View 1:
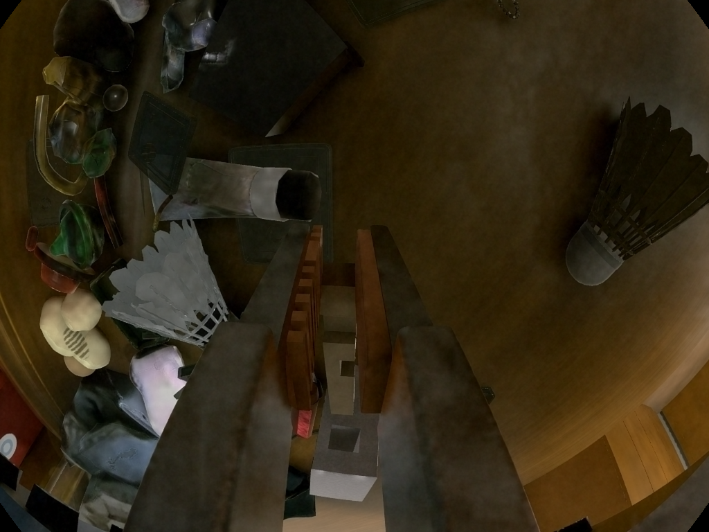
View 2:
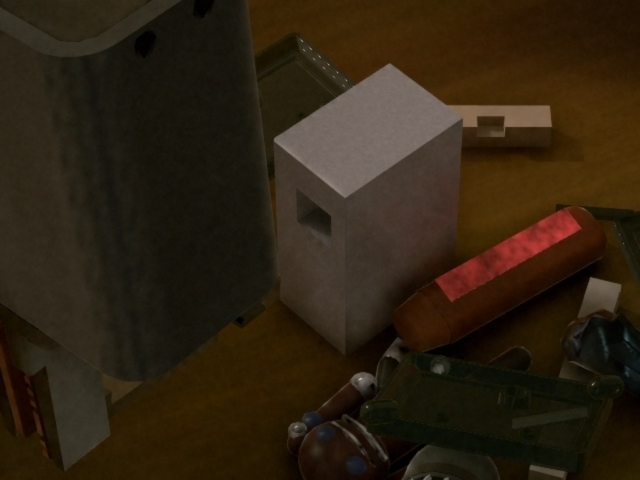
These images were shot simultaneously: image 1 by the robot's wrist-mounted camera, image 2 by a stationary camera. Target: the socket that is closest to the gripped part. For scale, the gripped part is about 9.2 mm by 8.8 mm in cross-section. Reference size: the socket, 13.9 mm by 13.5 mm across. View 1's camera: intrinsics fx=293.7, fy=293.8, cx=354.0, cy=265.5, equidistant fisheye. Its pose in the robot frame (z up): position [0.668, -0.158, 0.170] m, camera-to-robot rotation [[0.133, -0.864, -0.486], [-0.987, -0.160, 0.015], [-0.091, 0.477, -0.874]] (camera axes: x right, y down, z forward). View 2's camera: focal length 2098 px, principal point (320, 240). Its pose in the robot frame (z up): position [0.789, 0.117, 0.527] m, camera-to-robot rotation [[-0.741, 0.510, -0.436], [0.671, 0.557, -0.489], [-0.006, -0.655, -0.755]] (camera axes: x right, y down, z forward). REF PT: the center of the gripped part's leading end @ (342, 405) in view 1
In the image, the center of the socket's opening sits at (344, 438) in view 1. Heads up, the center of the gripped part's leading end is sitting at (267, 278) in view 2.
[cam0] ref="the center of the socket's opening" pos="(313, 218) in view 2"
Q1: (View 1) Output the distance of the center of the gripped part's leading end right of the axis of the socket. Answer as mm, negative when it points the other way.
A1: -4.1
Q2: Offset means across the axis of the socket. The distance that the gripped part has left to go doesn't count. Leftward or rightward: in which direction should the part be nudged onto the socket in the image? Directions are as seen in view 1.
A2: Rightward
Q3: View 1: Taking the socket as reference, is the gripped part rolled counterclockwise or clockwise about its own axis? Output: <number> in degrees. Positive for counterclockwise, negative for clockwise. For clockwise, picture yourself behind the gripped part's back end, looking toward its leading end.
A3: 2
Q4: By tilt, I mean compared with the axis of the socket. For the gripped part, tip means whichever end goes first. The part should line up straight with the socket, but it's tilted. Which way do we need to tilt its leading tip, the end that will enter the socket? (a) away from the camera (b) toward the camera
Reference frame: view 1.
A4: b
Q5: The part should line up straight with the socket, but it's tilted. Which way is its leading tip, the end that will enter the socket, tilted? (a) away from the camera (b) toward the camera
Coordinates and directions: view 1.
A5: a
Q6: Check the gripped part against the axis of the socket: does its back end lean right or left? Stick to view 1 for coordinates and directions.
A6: Left
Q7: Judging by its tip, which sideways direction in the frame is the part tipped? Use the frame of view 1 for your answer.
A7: Right
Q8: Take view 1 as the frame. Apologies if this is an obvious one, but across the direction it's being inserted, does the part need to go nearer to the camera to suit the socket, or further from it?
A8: nearer
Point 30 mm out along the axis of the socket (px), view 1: (353, 404)
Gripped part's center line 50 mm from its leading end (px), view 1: (340, 332)
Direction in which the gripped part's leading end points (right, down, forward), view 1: [-0.02, 0.79, 0.61]
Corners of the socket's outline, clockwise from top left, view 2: (296, 187), (331, 216), (331, 249), (297, 221)
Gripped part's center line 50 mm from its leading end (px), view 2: (133, 370)
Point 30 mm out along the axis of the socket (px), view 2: (229, 276)
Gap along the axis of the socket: 20.1 mm
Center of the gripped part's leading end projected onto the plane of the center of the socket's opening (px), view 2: (323, 240)
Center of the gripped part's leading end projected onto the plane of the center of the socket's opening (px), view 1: (338, 427)
